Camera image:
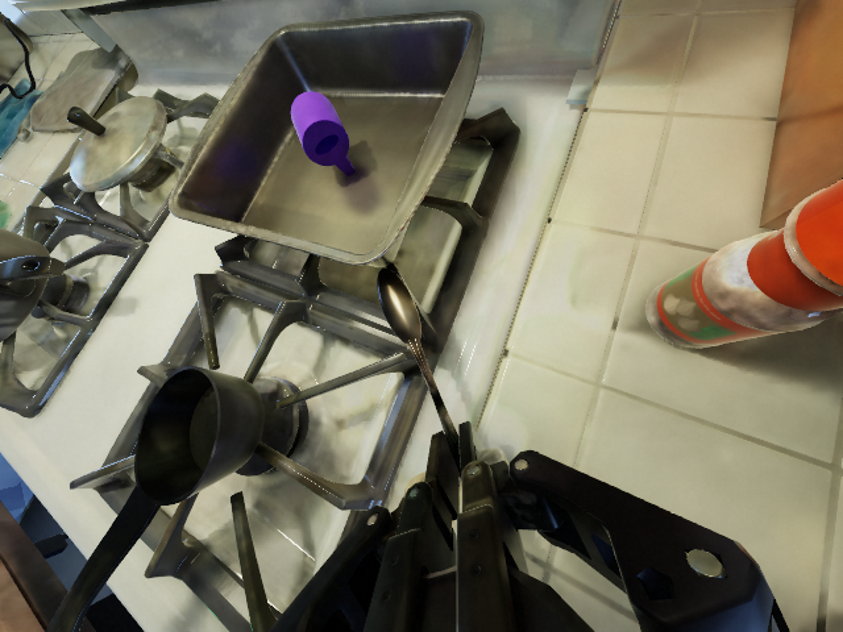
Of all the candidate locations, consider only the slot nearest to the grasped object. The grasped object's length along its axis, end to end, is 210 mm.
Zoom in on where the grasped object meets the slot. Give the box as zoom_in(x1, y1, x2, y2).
zoom_in(120, 90, 450, 420)
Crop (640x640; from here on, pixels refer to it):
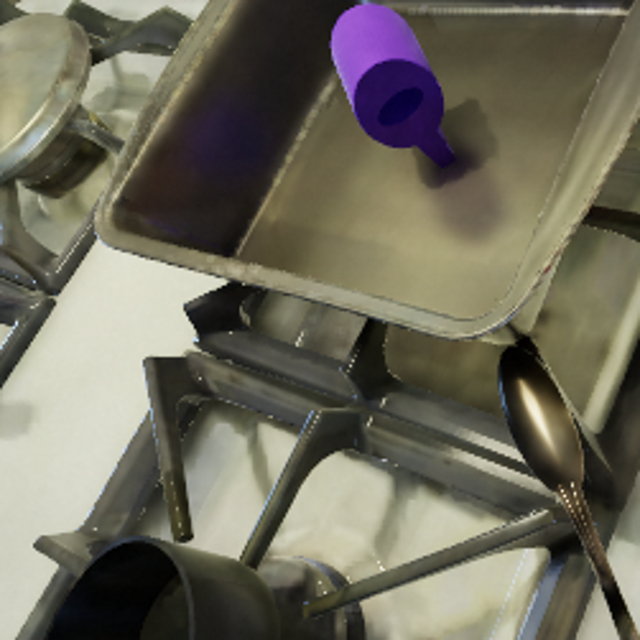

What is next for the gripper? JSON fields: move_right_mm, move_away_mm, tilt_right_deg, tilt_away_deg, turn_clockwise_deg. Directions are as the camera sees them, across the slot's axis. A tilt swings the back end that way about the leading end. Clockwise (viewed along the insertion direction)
{"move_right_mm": 0.1, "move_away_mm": -10.9, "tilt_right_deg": 1, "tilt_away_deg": -3, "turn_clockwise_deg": 0}

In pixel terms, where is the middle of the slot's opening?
(400, 107)

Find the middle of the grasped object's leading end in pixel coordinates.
(507, 347)

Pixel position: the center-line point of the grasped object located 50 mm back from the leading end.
(561, 471)

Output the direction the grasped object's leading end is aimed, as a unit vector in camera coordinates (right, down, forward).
[-0.40, -0.87, 0.29]

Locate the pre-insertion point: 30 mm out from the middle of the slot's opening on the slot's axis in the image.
(421, 154)

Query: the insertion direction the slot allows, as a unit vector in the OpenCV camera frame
[-0.40, -0.85, 0.34]

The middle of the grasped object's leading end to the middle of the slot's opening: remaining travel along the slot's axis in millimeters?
121.1 mm

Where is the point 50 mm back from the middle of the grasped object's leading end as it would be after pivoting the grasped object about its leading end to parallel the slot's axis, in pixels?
(561, 468)

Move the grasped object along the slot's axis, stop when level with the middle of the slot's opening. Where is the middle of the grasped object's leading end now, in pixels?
(410, 130)
